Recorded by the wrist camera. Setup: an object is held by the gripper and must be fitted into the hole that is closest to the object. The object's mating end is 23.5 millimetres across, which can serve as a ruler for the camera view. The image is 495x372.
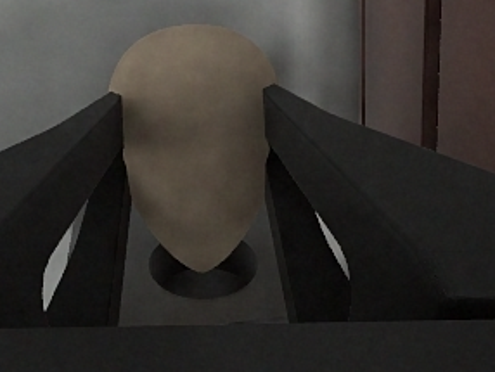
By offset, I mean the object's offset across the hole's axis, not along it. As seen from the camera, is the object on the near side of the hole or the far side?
near
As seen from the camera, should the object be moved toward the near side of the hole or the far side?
far
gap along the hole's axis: 1 mm
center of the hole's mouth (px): (202, 260)
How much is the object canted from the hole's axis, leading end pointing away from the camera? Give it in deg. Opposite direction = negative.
-11
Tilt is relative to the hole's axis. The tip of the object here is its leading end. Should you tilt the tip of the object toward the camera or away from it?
away
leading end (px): (202, 271)
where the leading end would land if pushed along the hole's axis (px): (202, 276)
